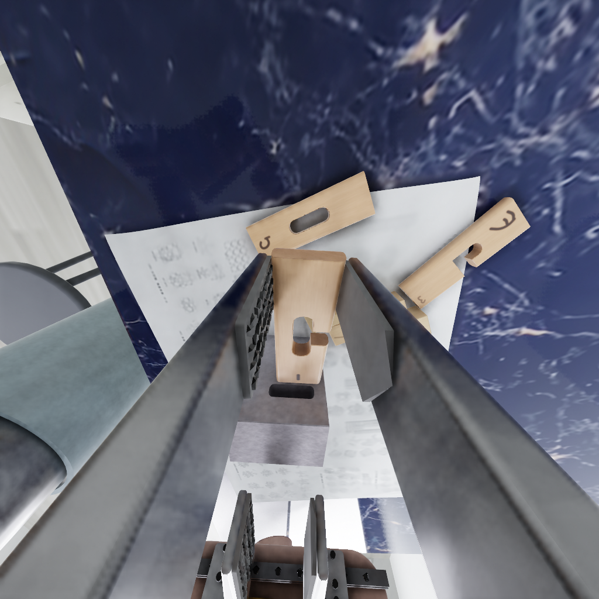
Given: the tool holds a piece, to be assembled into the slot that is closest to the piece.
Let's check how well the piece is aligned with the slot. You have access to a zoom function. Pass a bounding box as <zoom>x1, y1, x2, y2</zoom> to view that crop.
<zoom>170, 160, 420, 410</zoom>
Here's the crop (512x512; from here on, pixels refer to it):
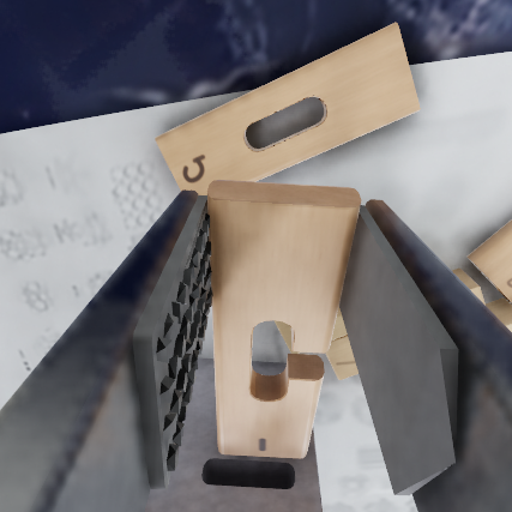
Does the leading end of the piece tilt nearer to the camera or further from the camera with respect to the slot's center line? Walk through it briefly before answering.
If it were straight, the piece would be seen about 45° from end-on
It's seen about 30° from end-on
Its tail end leans 45 - 30 = 15° nearer to the camera, so its leading end points further from the camera
=> further
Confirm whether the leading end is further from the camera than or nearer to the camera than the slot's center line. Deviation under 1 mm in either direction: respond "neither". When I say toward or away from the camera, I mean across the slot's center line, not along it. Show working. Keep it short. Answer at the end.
Leading end at (262, 444), slot at (248, 473)
Gap along the axis ≈ 11.2 mm
Pushed straight in, it lands at (261, 469)
Its miss has a component of 4.5 px further from the camera
Scale that way ≈ 2.42 px/mm
Offset = 4.5 / 2.42 = 1.9 mm
=> further
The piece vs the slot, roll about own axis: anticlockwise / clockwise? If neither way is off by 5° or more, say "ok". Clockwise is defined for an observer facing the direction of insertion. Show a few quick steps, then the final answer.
Across its leading end, its midline runs from (218, 442) to (307, 446)
Matched to the slot, that would run from (218, 441) to (307, 447)
So it's rolled about 1° anticlockwise
=> ok
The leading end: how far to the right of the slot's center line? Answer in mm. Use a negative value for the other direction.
4.0
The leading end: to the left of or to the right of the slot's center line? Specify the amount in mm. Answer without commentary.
right, 4.0 mm
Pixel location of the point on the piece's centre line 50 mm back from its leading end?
(271, 338)
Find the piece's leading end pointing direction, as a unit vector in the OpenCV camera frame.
[-0.05, 0.77, 0.63]
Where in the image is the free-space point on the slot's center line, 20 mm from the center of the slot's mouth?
(251, 426)
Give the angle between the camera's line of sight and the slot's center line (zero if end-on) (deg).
42°
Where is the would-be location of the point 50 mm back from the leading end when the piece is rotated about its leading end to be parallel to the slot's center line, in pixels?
(271, 308)
